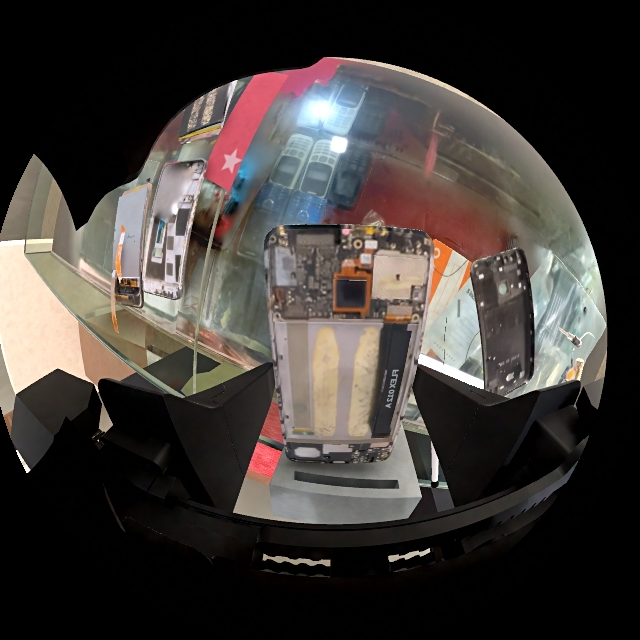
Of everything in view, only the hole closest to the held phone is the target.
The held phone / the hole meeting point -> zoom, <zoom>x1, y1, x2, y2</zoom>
<zoom>220, 160, 570, 510</zoom>
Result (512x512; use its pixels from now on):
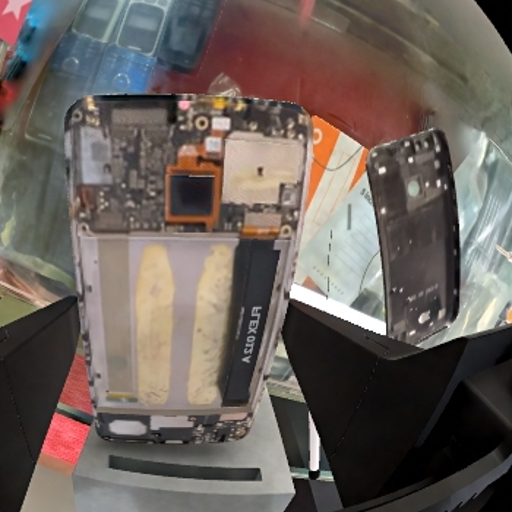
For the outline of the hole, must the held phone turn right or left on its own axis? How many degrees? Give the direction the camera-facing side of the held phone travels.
Left, 5.2°
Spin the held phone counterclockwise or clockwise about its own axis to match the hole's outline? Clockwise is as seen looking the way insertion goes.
Clockwise
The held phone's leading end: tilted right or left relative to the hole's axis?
Right
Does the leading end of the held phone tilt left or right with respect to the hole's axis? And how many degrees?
Right, 2.3°
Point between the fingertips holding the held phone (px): (179, 314)
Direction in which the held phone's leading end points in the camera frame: [0.00, 0.94, 0.35]
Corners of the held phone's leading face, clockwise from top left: (106, 431), (236, 432), (238, 441), (104, 441)
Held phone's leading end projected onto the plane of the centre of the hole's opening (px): (170, 450)
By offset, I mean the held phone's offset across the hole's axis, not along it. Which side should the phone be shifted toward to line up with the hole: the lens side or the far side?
the lens side
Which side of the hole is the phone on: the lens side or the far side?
the far side
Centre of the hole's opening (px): (185, 471)
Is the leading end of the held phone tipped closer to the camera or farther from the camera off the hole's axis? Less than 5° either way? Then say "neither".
Farther
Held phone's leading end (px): (172, 439)
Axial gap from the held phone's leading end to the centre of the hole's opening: 8.3 mm
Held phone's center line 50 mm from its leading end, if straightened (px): (187, 351)
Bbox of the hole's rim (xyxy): [105, 454, 262, 480]
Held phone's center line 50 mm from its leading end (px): (178, 362)
